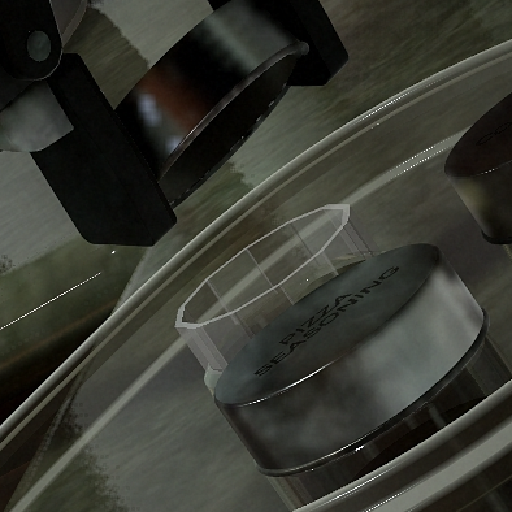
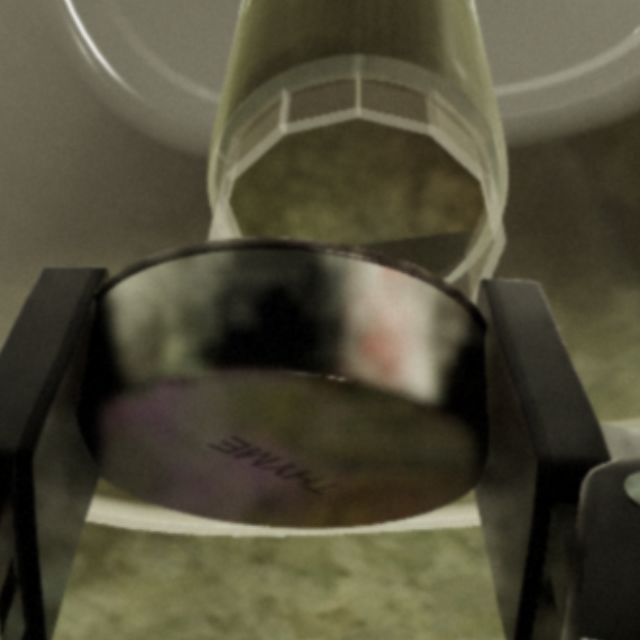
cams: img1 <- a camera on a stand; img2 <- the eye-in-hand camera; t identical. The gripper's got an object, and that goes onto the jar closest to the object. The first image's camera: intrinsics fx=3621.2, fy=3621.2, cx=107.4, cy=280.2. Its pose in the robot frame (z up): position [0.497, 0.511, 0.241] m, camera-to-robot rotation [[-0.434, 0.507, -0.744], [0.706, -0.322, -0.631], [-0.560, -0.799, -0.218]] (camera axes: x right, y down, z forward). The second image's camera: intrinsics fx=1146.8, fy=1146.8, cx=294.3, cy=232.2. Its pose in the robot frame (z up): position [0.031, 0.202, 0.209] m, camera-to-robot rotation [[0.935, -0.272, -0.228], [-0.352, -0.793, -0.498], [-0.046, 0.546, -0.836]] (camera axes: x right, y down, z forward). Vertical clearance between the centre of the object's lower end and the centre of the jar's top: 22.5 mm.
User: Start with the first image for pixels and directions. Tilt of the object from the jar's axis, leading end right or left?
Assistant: right
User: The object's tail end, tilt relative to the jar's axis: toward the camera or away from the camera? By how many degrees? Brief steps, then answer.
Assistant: If it were straight, the object would be seen about 78° from end-on
It's seen about 99° from end-on
Its tail end leans 99 - 78 = 21° away from the camera, so its leading end points toward the camera
So: away, 21°
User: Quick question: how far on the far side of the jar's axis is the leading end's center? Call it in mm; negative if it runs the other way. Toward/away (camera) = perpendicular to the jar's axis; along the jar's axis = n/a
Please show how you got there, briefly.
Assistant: The first image: leading end at [222, 137], jar at [262, 265]
The second image: leading end at [287, 343], jar at [355, 240]
Let g be the gap along the axis, d the offset away from the first image's camera, and s the offset to the right in the first image
s ≈ 7.0 mm
In the first image it looks 22.6 mm out along the axis: 0.97 g + 0.24 d = 22.6
In the second image it looks 11.3 mm out along the axis: 0.55 g + 0.7 d - 0.46 s = 11.3
Solving: g = 22.6 mm, d = 3.0 mm
So: 3.0
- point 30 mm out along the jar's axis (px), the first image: [168, 129]
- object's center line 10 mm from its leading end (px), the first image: [182, 99]
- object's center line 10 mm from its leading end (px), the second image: [281, 427]
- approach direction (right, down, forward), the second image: [0.05, -0.55, 0.84]
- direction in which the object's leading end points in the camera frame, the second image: [0.06, -0.84, 0.54]
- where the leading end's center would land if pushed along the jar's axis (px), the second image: [296, 232]
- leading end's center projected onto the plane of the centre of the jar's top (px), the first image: [292, 239]
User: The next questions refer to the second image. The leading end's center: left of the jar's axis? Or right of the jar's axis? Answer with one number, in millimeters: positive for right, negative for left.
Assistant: -7.6
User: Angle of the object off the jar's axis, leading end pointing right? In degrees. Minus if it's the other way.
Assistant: 0
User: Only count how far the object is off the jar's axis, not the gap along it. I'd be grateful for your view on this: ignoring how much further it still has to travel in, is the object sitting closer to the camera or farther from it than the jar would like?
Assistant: closer
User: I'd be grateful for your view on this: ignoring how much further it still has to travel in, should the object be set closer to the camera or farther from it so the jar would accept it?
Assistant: farther
